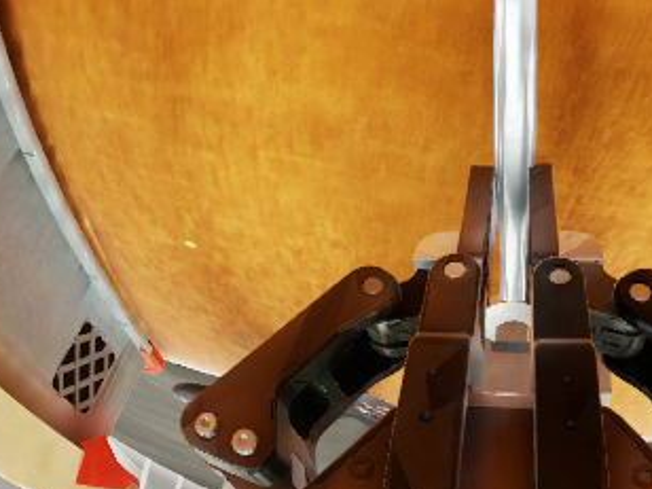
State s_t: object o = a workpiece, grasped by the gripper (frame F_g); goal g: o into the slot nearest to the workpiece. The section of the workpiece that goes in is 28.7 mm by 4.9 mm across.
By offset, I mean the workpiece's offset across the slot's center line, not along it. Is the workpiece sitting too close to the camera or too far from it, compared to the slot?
Too close

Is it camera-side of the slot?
Yes.

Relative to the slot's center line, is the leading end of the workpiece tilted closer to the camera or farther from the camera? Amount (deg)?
closer, 9°

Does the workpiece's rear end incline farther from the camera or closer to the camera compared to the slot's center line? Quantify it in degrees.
farther, 9°

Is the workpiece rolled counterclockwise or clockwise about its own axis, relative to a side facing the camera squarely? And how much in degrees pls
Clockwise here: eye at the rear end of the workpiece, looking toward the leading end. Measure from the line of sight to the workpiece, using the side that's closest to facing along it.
counterclockwise, 2°

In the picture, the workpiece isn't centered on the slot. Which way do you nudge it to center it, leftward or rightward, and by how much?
Rightward, 4 mm

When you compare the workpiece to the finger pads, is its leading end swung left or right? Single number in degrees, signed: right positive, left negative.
0

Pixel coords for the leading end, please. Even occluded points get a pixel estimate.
(513, 338)

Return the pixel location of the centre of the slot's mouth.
(522, 347)

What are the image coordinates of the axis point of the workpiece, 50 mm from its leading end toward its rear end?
(514, 253)

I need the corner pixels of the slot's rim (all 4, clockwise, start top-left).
(490, 341), (554, 342), (554, 353), (490, 352)

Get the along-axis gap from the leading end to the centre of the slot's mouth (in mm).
29 mm

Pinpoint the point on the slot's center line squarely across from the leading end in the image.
(522, 318)

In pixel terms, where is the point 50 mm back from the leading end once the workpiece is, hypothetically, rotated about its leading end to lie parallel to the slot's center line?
(510, 272)

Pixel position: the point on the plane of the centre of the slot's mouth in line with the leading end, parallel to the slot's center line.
(514, 365)

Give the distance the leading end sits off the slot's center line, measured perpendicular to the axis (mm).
10 mm
